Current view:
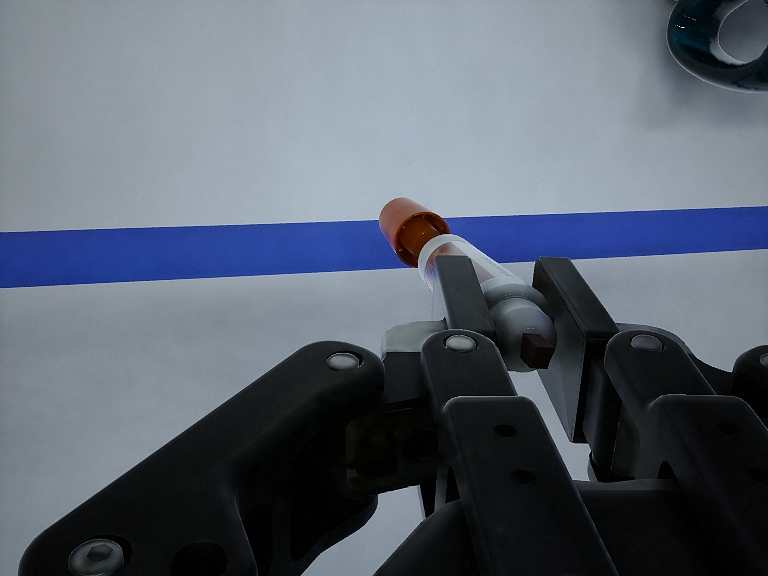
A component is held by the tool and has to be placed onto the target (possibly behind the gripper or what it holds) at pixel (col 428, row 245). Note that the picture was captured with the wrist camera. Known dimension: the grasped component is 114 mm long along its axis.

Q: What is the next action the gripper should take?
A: Tilt the component's rear end 12.2° right and 12.4° down in the image, pivoting on its leading end. Move the component 4.4 mm left and 4.4 mm up in the image. Then push it straight on.
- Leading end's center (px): (447, 263)
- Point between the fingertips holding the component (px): (497, 301)
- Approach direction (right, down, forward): [-0.28, -0.36, 0.89]
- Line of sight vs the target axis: 27.1°
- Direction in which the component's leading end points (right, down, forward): [-0.06, -0.17, 0.98]
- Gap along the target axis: 4.3 mm
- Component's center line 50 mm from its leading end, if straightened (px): (517, 331)
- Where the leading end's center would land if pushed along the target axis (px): (442, 258)
